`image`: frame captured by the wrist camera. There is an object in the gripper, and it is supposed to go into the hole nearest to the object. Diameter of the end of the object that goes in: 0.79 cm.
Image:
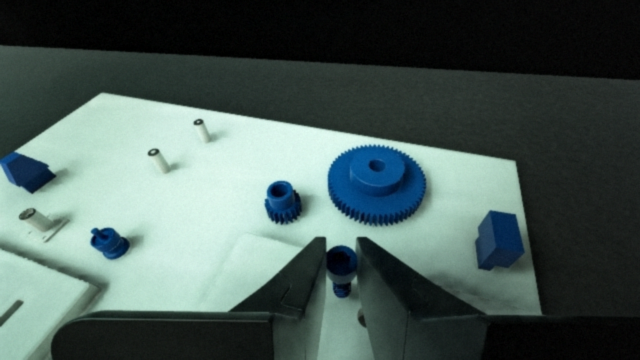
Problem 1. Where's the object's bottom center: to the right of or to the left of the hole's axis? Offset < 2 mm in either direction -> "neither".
left
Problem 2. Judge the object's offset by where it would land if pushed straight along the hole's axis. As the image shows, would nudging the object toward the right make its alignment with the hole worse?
No
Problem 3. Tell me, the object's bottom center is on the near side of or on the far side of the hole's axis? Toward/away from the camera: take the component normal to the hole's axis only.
far side
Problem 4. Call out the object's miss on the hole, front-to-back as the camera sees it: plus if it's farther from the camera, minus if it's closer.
+7.0 mm
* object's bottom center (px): [341, 289]
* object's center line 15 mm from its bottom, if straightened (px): [342, 275]
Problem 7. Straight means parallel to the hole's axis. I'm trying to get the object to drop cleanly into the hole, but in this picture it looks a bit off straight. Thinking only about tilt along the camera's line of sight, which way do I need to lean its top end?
Toward the camera
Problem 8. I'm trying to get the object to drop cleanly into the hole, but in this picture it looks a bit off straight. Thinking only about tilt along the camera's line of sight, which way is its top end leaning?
Away from the camera
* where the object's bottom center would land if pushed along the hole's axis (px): [341, 294]
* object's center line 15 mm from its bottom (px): [341, 274]
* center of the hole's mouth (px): [368, 316]
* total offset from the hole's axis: 14.5 mm
